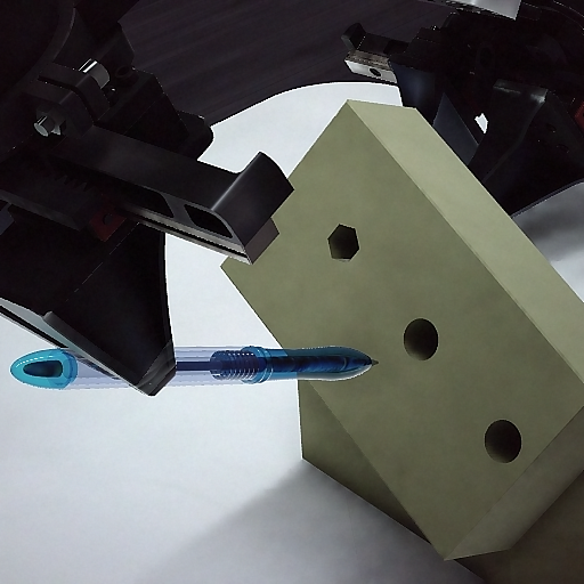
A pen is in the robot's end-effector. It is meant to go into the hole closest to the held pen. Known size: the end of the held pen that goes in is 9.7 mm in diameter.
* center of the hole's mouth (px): [420, 339]
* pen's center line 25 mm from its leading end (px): [322, 363]

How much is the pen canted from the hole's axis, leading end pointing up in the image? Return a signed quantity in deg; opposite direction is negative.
-0.7

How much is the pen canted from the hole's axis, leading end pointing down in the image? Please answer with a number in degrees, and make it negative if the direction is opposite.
0.7

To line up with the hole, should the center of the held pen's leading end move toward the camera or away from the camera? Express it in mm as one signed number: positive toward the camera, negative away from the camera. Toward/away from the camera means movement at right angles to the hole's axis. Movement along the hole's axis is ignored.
2.4

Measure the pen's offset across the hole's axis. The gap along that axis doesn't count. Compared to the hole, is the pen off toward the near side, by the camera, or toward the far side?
Toward the far side, 2.4 mm.

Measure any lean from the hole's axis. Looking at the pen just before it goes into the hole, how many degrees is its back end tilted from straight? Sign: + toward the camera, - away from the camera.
-3.2°

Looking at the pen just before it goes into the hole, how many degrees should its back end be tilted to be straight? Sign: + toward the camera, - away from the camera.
+3.2°
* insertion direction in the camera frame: [0.62, 0.00, 0.78]
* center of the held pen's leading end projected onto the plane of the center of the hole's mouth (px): [414, 361]
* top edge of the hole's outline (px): [420, 318]
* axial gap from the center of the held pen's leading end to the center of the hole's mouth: 18.8 mm
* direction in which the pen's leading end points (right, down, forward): [0.66, 0.01, 0.75]
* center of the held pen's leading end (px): [378, 362]
